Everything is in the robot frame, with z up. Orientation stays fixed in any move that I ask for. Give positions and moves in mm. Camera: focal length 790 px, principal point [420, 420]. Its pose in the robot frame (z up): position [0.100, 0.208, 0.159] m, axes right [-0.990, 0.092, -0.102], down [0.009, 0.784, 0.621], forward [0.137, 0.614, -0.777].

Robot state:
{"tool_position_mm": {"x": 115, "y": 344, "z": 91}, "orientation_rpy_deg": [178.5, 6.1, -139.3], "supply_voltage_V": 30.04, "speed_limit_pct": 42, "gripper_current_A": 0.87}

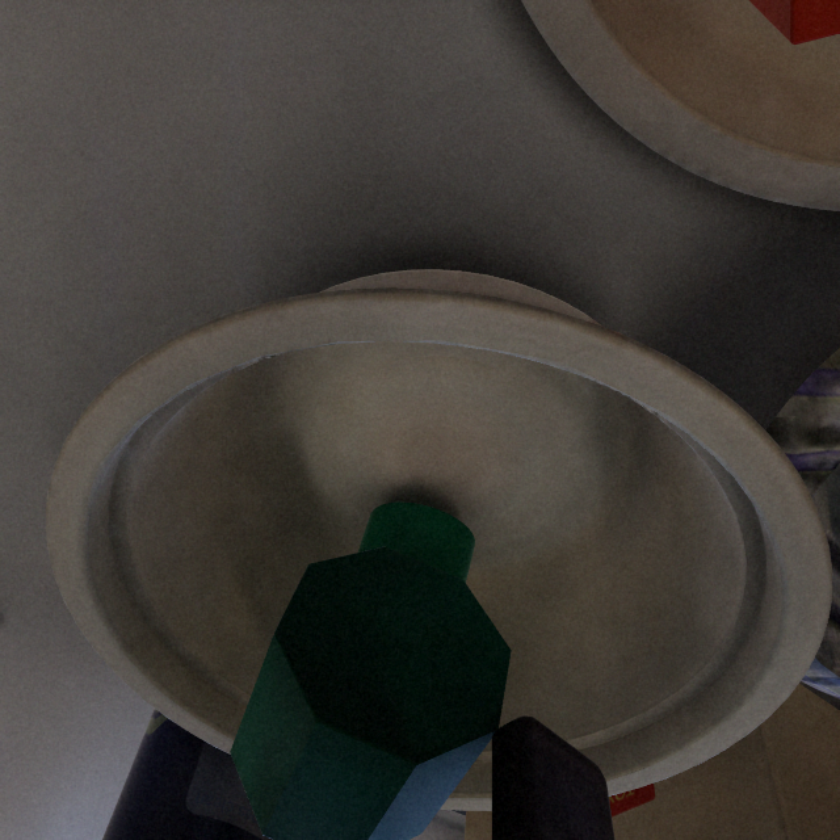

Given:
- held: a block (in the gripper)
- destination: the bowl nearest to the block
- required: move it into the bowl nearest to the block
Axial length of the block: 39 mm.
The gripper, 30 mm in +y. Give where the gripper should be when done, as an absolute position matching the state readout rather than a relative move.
{"x": 115, "y": 374, "z": 91}
